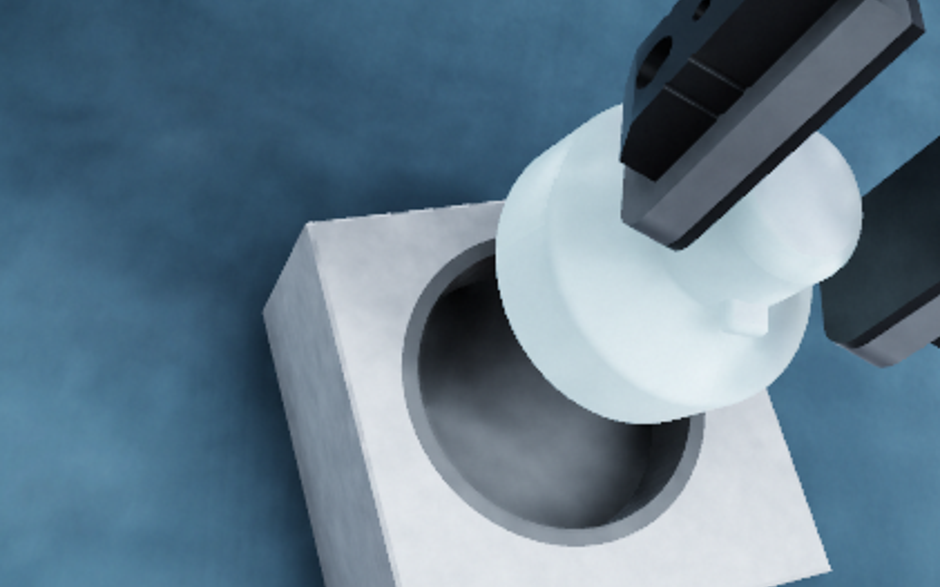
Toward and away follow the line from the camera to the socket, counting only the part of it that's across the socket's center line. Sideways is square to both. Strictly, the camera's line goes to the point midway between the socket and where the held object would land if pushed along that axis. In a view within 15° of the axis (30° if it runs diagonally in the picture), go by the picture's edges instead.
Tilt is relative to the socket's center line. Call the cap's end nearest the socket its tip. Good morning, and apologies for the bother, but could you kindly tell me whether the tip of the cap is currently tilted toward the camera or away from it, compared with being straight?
Toward

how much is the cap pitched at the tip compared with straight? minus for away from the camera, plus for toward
+2°

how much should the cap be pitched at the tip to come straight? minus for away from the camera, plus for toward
-2°

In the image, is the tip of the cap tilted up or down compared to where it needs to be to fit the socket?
up

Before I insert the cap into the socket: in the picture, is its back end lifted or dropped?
Dropped

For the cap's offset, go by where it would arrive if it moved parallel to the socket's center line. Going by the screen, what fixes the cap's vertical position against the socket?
Bring it lower

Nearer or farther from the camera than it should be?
farther

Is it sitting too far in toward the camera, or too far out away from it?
Too far out away from it

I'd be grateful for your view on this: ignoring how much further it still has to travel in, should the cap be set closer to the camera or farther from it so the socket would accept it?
closer
